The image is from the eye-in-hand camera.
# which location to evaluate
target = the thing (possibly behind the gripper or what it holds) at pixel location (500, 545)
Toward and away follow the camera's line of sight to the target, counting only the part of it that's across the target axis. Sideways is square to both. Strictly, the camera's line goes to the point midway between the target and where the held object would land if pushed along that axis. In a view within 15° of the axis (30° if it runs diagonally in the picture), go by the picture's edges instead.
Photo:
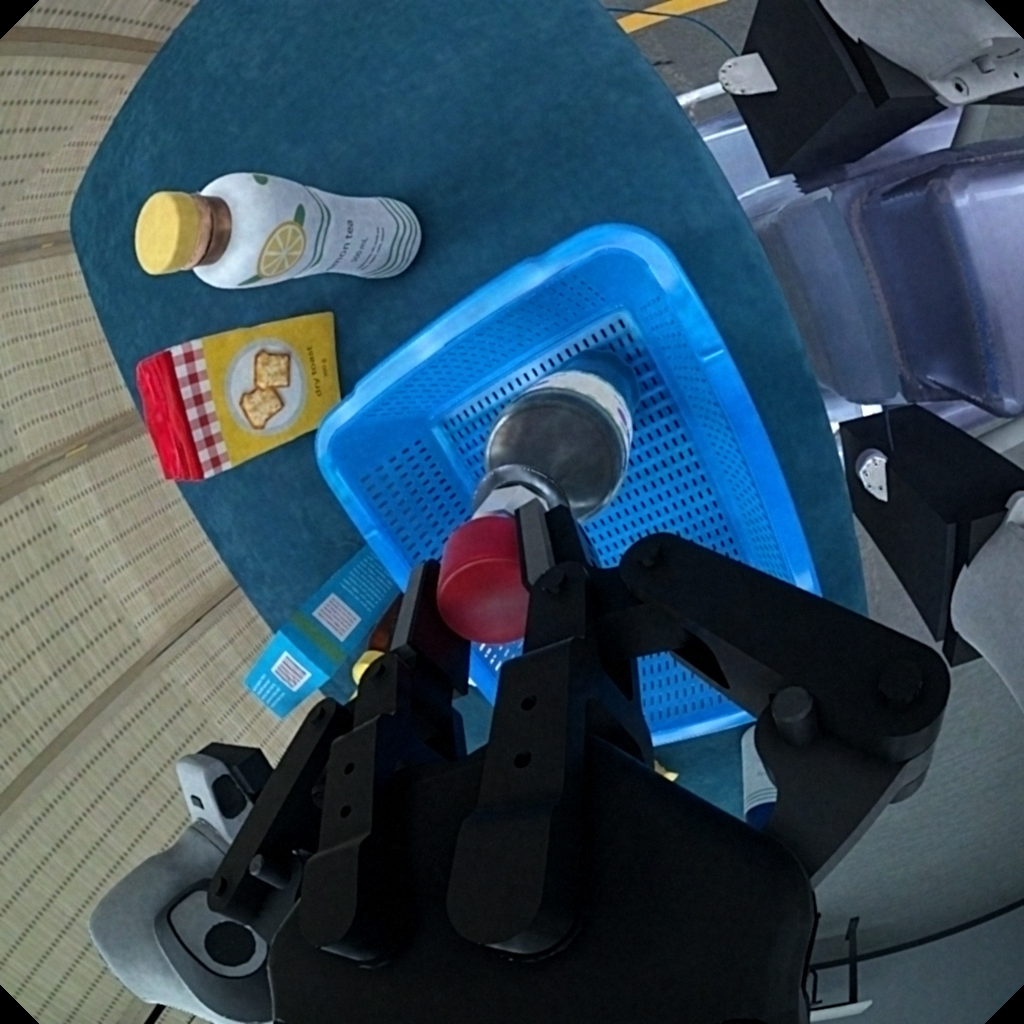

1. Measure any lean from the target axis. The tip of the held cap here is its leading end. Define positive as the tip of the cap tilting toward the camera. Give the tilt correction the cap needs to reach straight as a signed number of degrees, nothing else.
9
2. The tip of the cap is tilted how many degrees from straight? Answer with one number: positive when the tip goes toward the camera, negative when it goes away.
-9°
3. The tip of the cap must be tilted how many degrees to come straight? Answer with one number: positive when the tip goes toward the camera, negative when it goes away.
+9°
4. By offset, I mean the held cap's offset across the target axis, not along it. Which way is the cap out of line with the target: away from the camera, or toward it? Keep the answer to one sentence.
It is out of line away from the camera.
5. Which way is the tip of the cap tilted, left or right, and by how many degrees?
Left, 17 degrees
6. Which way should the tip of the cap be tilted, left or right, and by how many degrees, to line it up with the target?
Right, 17 degrees
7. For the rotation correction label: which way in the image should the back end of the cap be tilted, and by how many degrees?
Left, 17°
